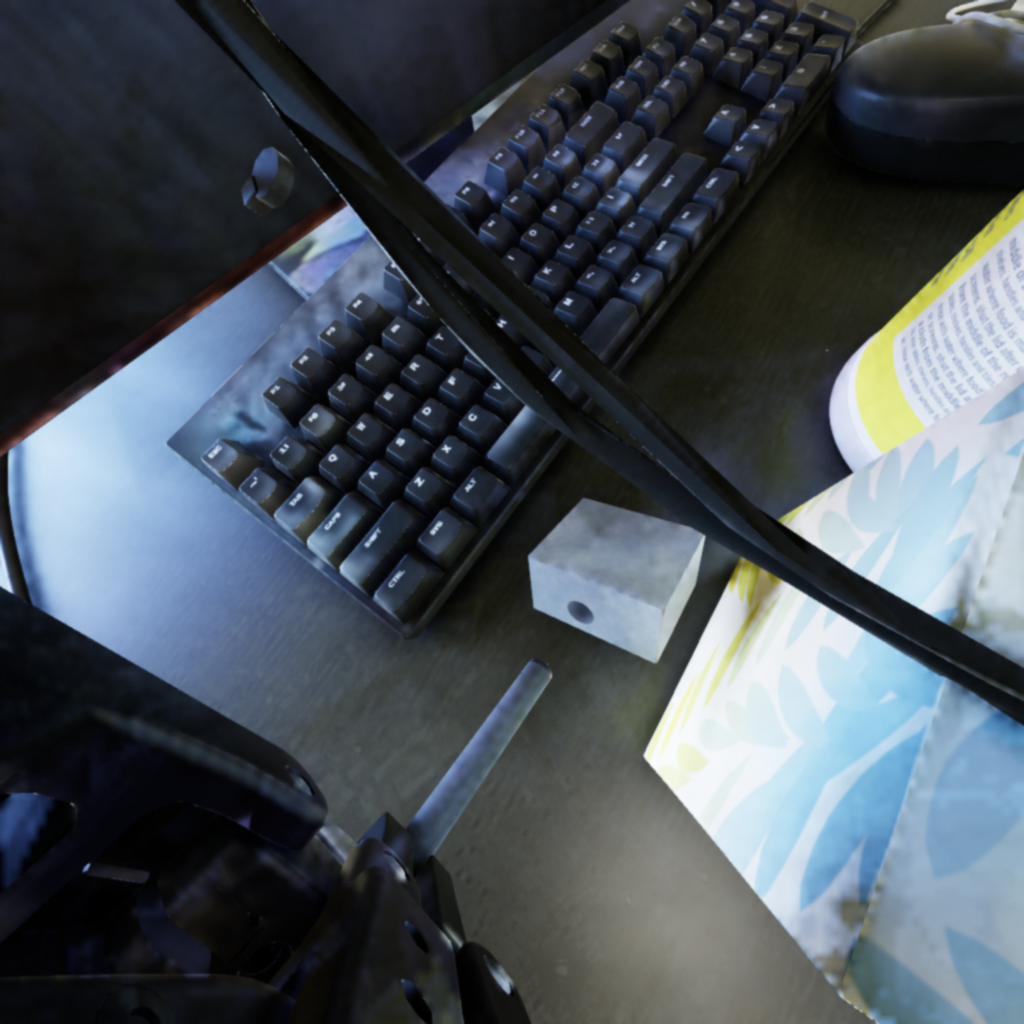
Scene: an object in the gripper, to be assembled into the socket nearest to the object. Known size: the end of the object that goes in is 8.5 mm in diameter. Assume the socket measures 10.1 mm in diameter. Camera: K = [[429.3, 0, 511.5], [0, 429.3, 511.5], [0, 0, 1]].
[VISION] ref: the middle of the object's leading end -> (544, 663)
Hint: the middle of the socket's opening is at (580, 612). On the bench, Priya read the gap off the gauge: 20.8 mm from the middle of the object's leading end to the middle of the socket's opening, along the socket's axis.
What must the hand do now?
Swing the object's rear end 4° further from the camera, pivoting on its leading end. Move the object 5 mm nearer to the camera. Then guide it straight in.

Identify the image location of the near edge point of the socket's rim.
(585, 605)

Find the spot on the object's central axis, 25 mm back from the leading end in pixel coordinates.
(499, 727)

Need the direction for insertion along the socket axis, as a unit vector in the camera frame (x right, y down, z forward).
[0.58, -0.52, 0.63]

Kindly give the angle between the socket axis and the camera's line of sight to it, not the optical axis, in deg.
55

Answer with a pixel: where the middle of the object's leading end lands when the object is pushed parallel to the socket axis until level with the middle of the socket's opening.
(575, 619)

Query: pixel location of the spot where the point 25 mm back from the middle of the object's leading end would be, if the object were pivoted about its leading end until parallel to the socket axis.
(497, 728)
